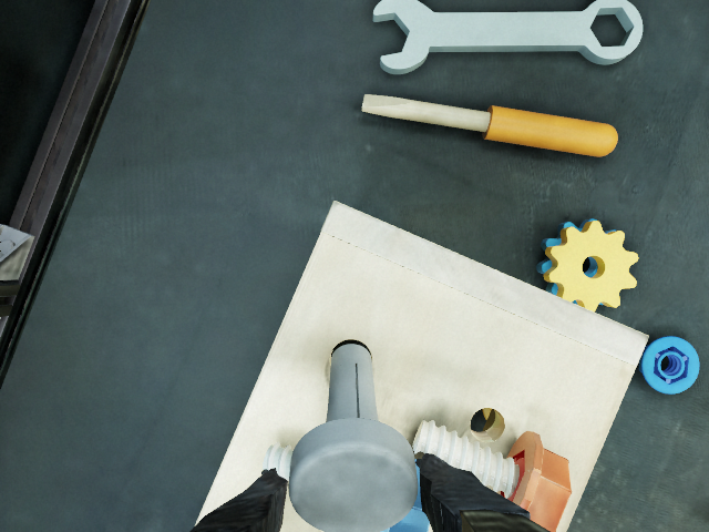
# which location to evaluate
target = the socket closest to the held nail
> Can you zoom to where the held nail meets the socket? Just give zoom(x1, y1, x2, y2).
zoom(260, 290, 450, 480)
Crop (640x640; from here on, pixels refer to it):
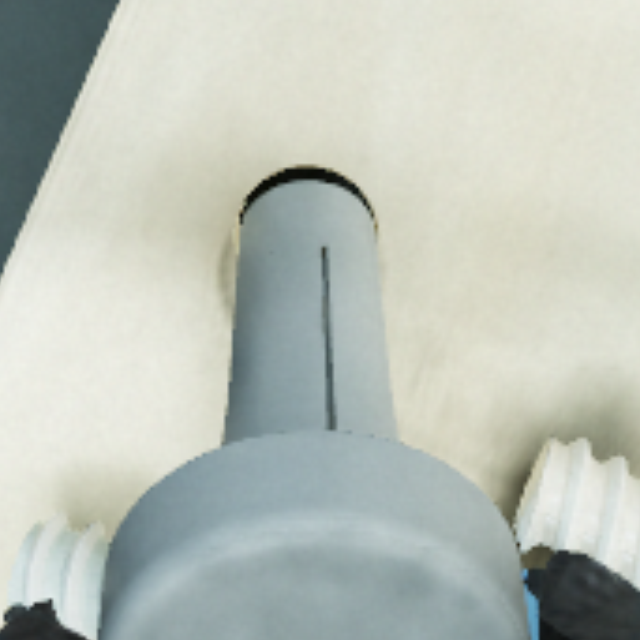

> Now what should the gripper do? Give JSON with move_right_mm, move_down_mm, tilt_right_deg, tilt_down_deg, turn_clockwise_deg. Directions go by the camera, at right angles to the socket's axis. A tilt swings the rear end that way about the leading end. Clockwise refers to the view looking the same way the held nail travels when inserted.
{"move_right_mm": -0.1, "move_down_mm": 1.6, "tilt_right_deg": -1, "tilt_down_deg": -26, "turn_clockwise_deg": 0}

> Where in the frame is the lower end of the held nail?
(307, 235)

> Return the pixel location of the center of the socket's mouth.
(306, 237)

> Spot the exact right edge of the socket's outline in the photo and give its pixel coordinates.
(378, 237)

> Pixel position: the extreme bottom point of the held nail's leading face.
(307, 290)

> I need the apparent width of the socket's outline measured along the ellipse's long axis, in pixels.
144

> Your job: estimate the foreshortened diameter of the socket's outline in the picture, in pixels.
141

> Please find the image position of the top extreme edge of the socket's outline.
(306, 165)

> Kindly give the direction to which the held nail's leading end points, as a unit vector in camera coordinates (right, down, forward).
[-0.02, -0.44, 0.90]

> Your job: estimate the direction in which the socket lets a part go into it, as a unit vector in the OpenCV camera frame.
[-0.01, 0.00, 1.00]

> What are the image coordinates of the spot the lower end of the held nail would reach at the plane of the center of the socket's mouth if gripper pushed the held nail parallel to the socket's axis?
(307, 221)
